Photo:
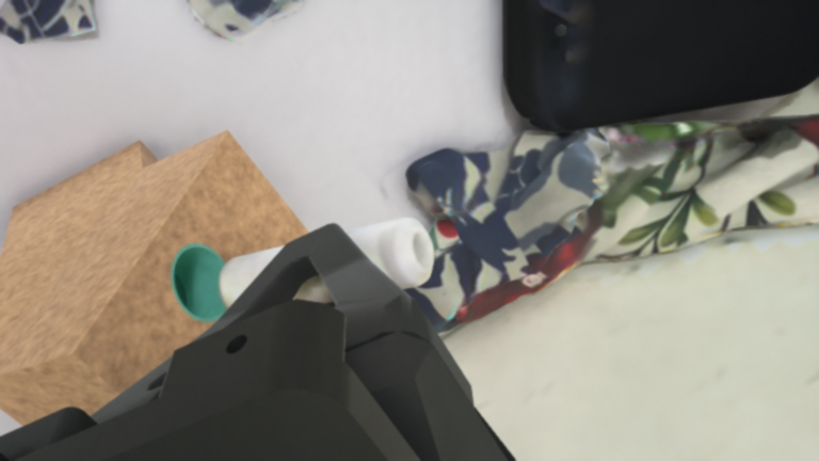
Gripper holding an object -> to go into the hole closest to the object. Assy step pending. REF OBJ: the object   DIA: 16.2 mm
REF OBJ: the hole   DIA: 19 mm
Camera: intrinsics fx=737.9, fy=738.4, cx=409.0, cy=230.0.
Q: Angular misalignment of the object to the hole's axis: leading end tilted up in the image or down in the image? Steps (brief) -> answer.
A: Leading end at (234, 288)
50 mm back along its center line: (393, 255)
If it were straight, that would be at (389, 240)
The difference has a component of 15.0 px down in the image
At about 4.27 px/mm, that's 15.0 / 4.27 = 3.5 mm
Its back end leans asin(3.5 / 50) = 4° that way, so its leading end points up in the image
Answer: up
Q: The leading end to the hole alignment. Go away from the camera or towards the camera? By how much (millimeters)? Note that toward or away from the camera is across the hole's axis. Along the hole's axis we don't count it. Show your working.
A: Leading end at (234, 288), hole at (203, 282)
Gap along the axis ≈ 3.1 mm
Pushed straight in, it lands at (226, 291)
Its miss has a component of 19.7 px away from the camera
Scale that way ≈ 2.72 px/mm
Offset = 19.7 / 2.72 = 7.2 mm
Answer: towards, 7.2 mm
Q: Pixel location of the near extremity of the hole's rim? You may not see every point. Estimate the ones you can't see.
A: (176, 290)
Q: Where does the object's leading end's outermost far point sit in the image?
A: (252, 282)
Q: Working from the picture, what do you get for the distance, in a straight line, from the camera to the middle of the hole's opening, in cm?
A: 20.0 cm
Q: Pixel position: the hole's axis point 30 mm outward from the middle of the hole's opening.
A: (290, 254)
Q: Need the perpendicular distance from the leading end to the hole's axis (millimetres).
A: 8.3 mm
